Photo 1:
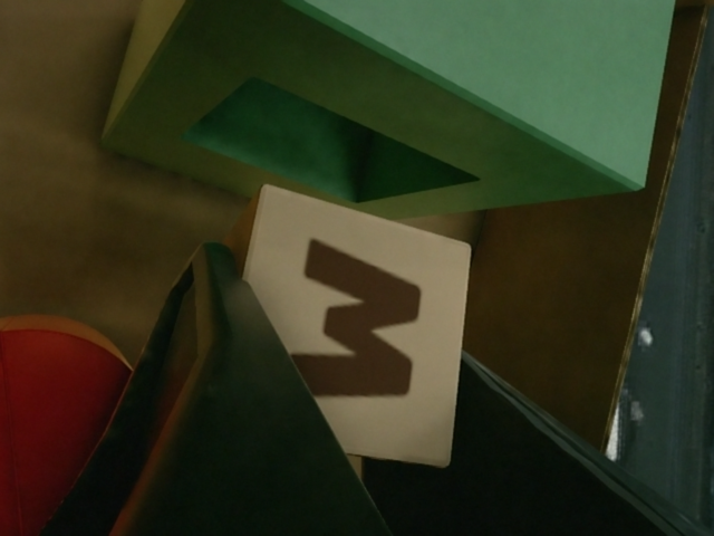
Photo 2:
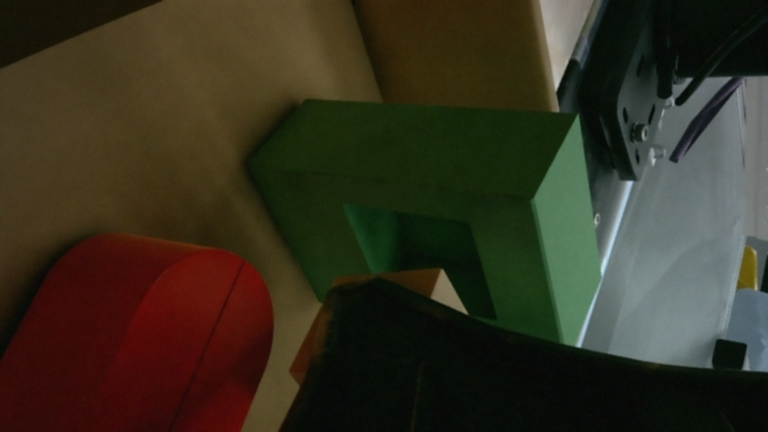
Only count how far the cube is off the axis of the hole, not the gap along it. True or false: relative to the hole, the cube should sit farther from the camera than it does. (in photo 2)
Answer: False
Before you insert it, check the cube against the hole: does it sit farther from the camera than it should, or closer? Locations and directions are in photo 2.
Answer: Farther
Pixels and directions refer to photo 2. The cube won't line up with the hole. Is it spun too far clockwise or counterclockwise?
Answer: It's spun 10° too far counterclockwise.
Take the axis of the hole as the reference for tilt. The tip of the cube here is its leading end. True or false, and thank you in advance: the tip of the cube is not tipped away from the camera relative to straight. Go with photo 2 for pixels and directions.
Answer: False
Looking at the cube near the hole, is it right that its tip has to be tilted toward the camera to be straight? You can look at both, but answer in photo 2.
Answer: Yes
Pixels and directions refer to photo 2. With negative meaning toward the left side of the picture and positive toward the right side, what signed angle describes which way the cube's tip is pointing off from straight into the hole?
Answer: -7°
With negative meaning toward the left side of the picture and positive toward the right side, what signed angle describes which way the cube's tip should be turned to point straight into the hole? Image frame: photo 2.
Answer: +7°
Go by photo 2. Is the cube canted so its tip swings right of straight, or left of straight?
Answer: Left
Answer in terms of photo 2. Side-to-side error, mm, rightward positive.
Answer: 4.7 mm
